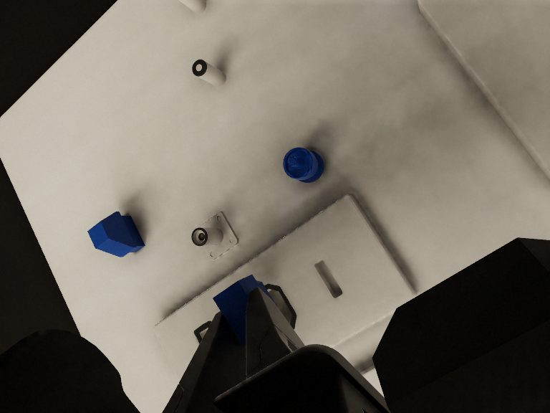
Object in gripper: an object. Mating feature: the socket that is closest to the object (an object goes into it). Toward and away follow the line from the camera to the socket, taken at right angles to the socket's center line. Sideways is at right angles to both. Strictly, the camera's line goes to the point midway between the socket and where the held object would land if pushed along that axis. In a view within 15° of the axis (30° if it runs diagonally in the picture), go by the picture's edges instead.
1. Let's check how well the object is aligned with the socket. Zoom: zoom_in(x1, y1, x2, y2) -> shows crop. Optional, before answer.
zoom_in(210, 230, 320, 340)
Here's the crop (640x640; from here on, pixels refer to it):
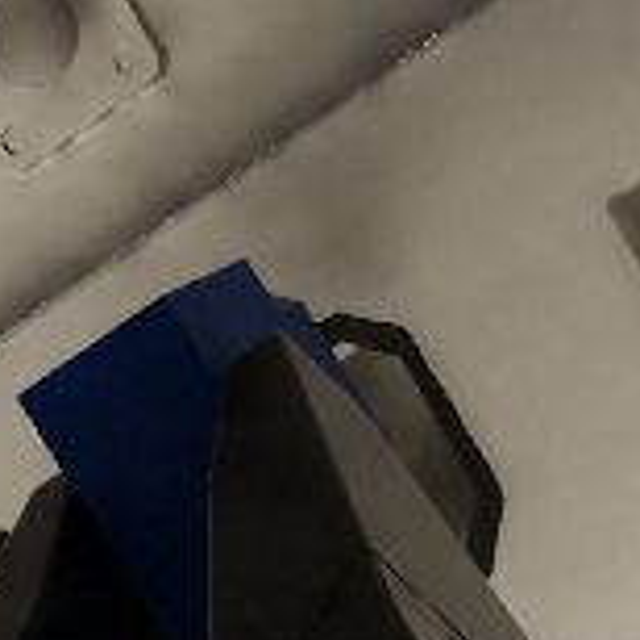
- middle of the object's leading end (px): (304, 405)
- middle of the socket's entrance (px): (387, 457)
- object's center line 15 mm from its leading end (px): (233, 450)
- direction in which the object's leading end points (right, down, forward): [0.29, -0.02, 0.96]
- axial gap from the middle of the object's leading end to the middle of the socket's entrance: 1.2 cm
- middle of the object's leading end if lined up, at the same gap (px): (324, 484)
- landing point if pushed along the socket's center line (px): (368, 382)

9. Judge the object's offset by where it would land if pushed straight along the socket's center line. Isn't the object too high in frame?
Yes

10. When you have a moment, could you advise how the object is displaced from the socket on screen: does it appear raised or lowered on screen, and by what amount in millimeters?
Raised, 6 mm

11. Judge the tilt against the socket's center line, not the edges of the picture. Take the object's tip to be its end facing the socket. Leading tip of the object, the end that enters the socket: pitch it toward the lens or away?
Toward the lens

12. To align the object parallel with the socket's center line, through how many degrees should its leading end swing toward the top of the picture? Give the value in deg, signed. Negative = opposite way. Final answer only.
-5

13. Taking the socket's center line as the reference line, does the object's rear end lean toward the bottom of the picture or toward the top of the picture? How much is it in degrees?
5° down
